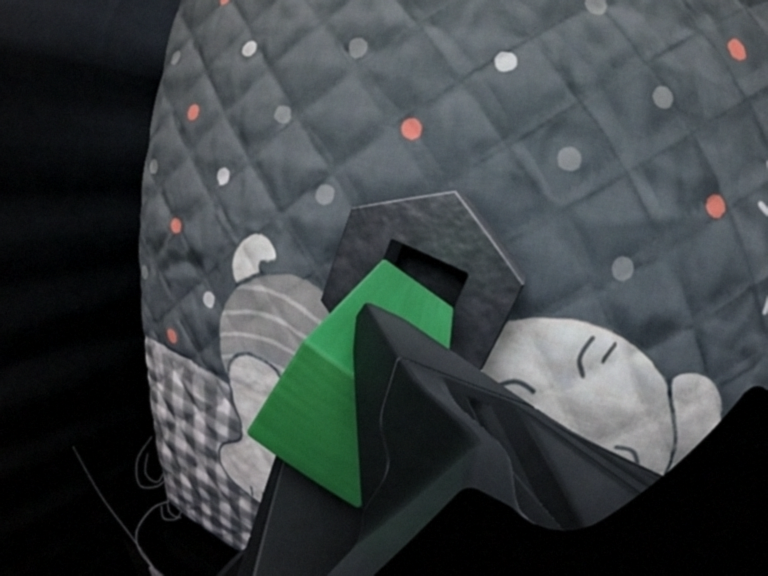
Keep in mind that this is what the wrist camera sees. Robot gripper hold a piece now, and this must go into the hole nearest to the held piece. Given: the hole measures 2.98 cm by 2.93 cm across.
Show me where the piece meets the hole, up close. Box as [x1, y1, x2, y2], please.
[250, 140, 600, 490]
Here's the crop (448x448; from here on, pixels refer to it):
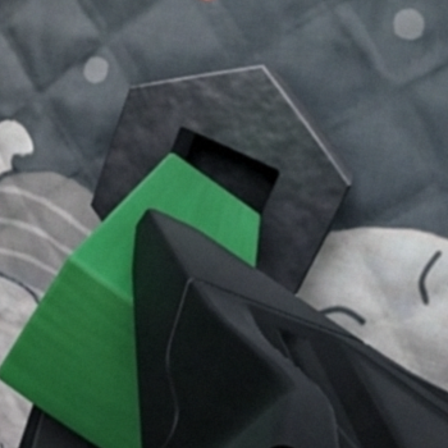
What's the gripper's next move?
Swing the piece's back end 10 deg to the left and 5 deg toward the top of the picture, pivoting on its leading end. Twist it 14 deg anticlockwise, as seen from its back end. Move the piece 3.7 mm to the right and 6.1 mm toward the top of the picture. Then slide it straight in.
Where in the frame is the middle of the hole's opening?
(209, 196)
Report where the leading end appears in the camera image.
(186, 224)
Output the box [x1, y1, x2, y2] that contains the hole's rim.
[145, 125, 280, 266]
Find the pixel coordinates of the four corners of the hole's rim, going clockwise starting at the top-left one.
(180, 125), (280, 171), (237, 266), (145, 219)
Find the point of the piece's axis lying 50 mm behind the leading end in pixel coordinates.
(138, 319)
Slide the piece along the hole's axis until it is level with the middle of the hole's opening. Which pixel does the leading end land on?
(196, 217)
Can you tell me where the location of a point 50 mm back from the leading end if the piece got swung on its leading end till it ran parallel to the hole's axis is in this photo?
(92, 292)
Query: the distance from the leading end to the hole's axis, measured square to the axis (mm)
7.1 mm
